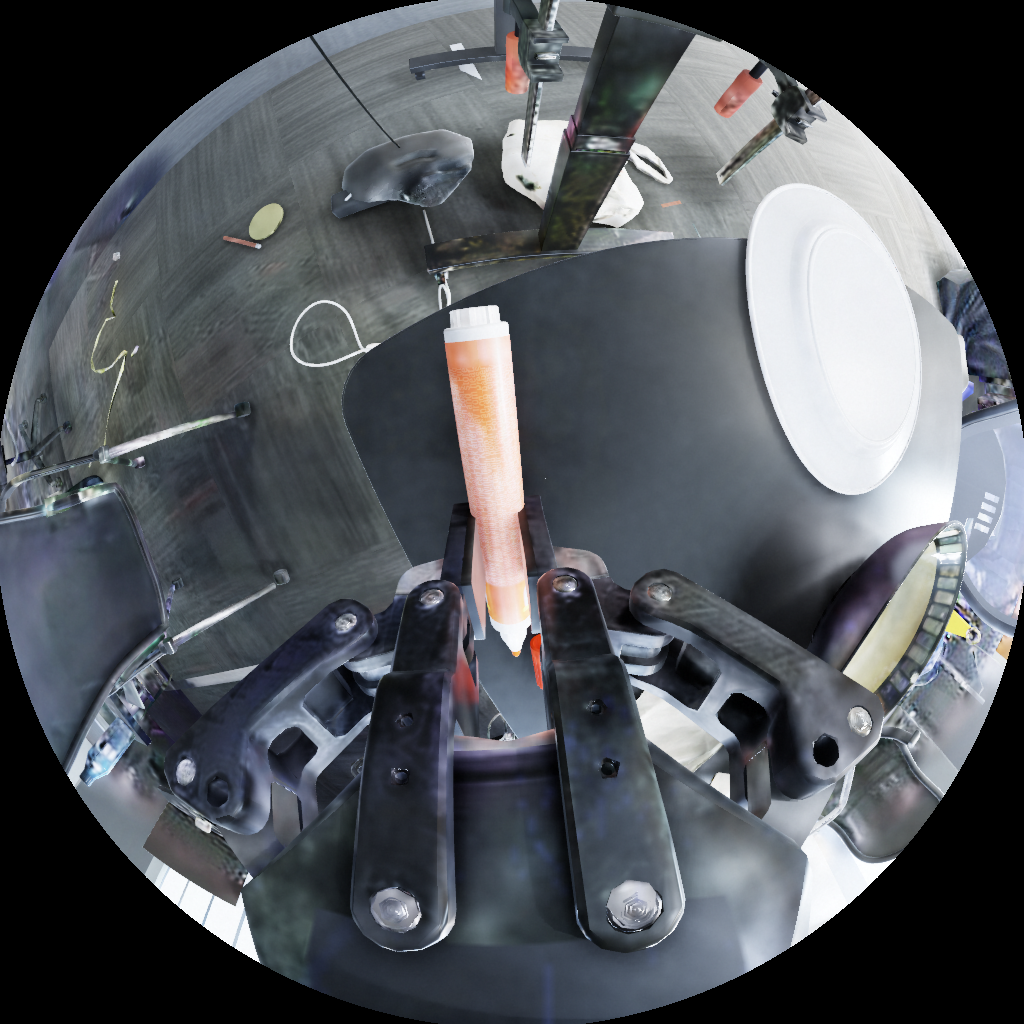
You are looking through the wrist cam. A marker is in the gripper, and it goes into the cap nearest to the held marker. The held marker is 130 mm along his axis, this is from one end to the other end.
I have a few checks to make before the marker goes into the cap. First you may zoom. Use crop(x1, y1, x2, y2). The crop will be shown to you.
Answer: crop(450, 580, 580, 710)
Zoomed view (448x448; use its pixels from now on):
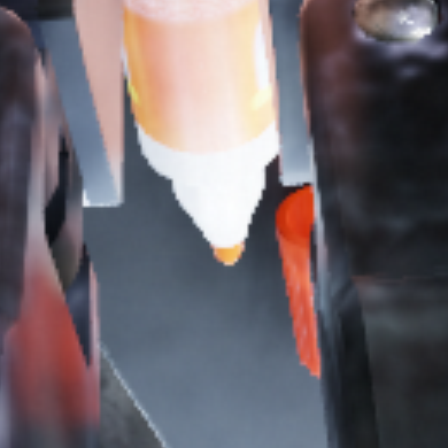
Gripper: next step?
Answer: Swing the marker's back end 14° further from the camera, pivoting on its leading end. Move the marker 13.2 mm to the right and 12.4 mm further from the camera. Then push it straight in.
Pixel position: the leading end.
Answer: [229, 262]
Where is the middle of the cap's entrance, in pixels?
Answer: [328, 214]
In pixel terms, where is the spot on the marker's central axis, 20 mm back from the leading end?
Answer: [216, 161]
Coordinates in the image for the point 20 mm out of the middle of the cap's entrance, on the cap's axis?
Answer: [319, 92]
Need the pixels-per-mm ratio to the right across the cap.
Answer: 7.5
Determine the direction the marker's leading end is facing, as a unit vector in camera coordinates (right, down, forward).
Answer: [0.09, 0.85, 0.53]
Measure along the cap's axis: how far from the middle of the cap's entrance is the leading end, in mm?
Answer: 3.9 mm
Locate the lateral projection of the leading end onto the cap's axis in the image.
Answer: [326, 191]
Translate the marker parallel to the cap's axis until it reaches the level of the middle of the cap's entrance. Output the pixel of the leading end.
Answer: [232, 285]
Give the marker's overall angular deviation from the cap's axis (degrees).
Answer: 14°
